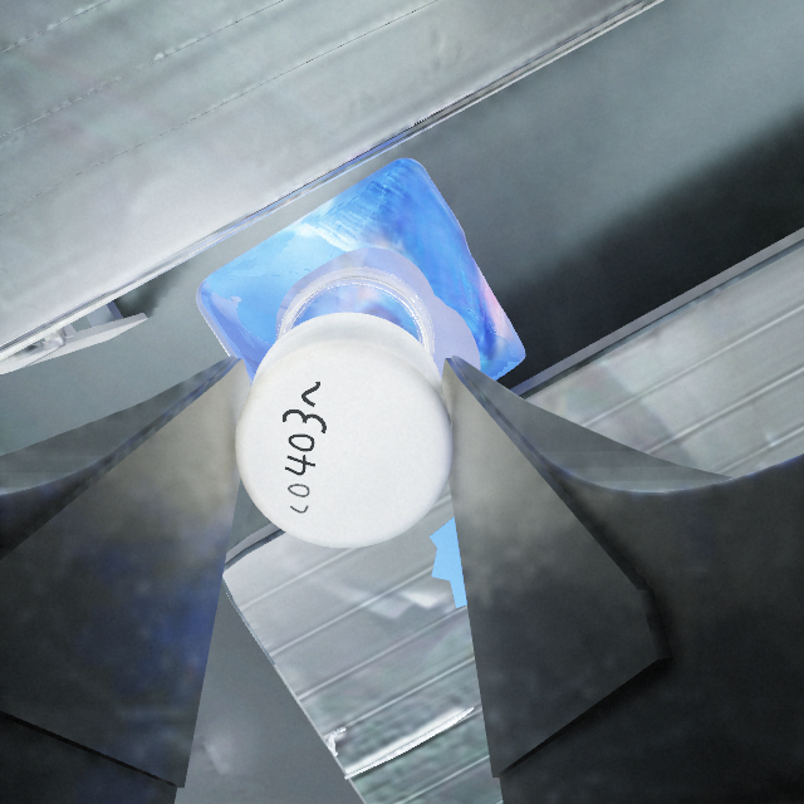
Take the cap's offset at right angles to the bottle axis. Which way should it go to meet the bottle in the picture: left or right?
Right
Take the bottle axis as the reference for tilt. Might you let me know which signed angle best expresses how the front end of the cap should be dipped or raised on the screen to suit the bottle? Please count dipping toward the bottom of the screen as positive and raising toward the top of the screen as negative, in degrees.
+6°
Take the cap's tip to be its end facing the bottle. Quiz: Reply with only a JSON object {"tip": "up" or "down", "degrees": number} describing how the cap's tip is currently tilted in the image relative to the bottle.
{"tip": "up", "degrees": 6}
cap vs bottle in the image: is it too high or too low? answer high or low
low
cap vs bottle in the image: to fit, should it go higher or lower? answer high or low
high
